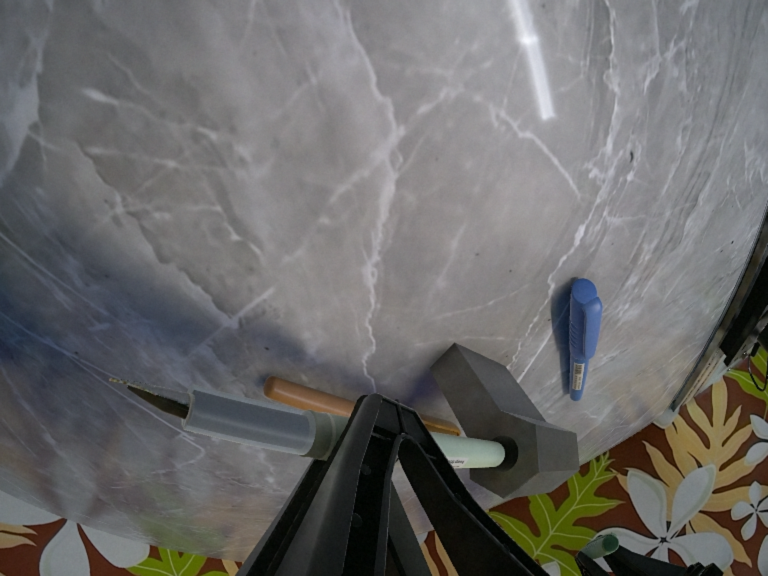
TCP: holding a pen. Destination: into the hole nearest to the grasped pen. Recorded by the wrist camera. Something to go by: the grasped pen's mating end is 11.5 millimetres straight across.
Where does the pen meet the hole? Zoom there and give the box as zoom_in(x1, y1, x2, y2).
zoom_in(440, 390, 560, 510)
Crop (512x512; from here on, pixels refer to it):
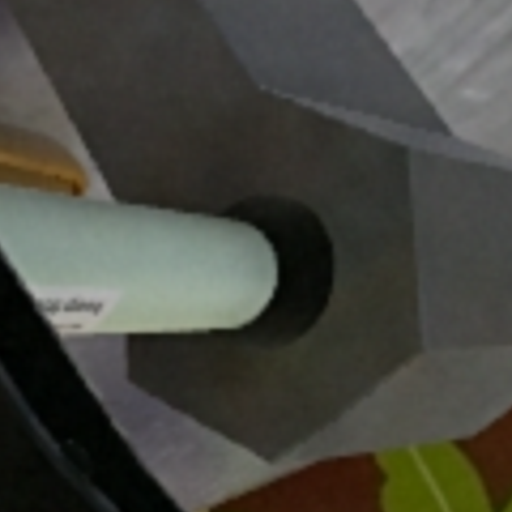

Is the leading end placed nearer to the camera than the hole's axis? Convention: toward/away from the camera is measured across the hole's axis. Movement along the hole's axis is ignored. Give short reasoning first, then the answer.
Leading end at (239, 274), hole at (263, 272)
Gap along the axis ≈ 0.5 mm
Pushed straight in, it lands at (242, 274)
Its miss has a component of 20.3 px further from the camera
Scale that way ≈ 9.68 px/mm
Offset = 20.3 / 9.68 = 2.1 mm
Answer: No
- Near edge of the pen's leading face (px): (284, 278)
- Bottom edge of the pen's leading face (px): (233, 326)
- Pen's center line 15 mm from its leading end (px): (140, 269)
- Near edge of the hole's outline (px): (334, 277)
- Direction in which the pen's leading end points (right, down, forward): [0.75, 0.35, 0.56]
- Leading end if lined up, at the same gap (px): (260, 272)
